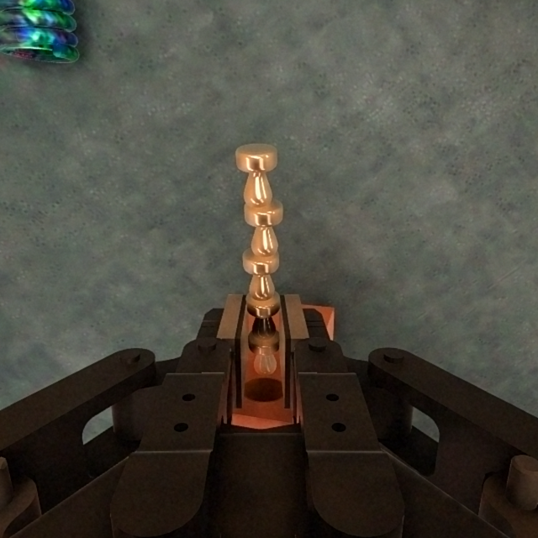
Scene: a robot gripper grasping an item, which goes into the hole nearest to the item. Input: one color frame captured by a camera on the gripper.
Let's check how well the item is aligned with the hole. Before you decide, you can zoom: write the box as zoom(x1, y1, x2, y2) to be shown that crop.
zoom(160, 250, 350, 440)
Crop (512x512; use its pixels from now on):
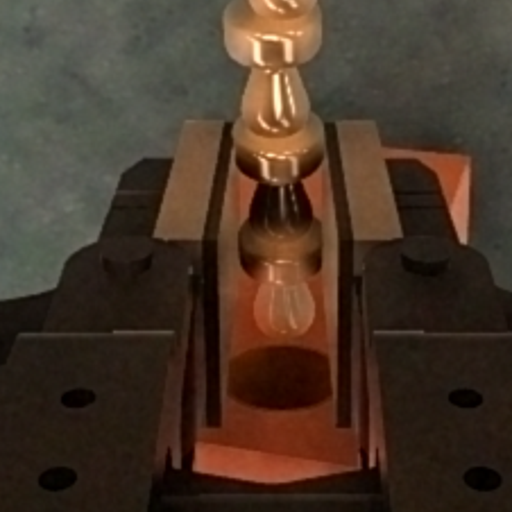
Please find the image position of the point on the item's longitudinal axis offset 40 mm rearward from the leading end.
[275, 78]
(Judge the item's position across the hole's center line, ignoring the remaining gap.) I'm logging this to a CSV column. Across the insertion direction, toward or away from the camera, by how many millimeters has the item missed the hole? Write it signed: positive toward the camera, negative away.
-4
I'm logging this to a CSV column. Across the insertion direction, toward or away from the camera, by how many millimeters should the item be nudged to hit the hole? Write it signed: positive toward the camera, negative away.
4
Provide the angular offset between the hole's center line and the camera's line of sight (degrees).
58°
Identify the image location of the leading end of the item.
[284, 324]
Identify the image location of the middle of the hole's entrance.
[282, 376]
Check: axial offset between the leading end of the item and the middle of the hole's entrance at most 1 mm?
No
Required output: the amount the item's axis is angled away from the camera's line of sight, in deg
46°
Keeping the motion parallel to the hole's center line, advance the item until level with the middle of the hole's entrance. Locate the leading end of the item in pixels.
[284, 362]
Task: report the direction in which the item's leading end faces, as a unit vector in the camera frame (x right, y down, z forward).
[0.02, 0.85, 0.52]
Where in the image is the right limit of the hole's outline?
[340, 376]
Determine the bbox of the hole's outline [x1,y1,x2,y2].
[225, 346, 340, 409]
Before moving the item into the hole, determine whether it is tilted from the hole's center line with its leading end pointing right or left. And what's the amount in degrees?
Right, 1°
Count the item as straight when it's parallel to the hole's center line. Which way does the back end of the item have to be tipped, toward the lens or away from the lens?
Away from the lens
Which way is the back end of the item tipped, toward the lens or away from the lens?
Toward the lens
